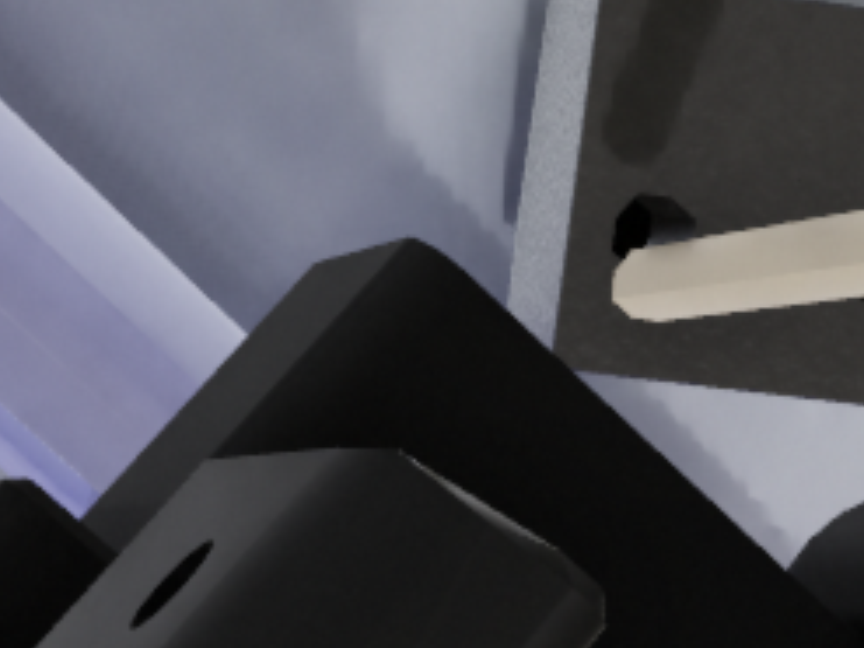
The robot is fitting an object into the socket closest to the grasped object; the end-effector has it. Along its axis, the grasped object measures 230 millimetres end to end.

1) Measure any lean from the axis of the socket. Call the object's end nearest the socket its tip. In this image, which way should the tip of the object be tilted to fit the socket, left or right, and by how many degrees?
Right, 13.4 degrees
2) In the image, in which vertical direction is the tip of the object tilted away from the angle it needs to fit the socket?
Down
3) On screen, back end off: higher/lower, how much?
Higher, 4.5°
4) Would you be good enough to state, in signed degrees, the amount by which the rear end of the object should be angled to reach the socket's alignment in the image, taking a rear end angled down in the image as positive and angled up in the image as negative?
+4.5°
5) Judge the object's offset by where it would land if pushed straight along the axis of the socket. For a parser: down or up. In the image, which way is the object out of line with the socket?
down
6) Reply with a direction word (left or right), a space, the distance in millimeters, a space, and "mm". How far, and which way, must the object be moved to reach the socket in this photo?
right 3.2 mm
